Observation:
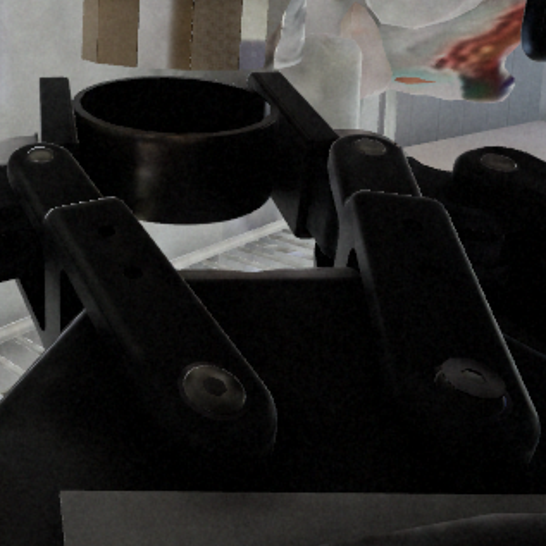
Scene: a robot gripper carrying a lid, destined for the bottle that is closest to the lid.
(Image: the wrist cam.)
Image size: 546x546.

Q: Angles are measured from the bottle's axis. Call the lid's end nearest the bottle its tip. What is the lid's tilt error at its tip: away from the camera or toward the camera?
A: The tip is off by 10° toward the camera.

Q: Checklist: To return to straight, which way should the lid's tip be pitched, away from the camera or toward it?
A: The tip should be pitched 10° away from the camera.
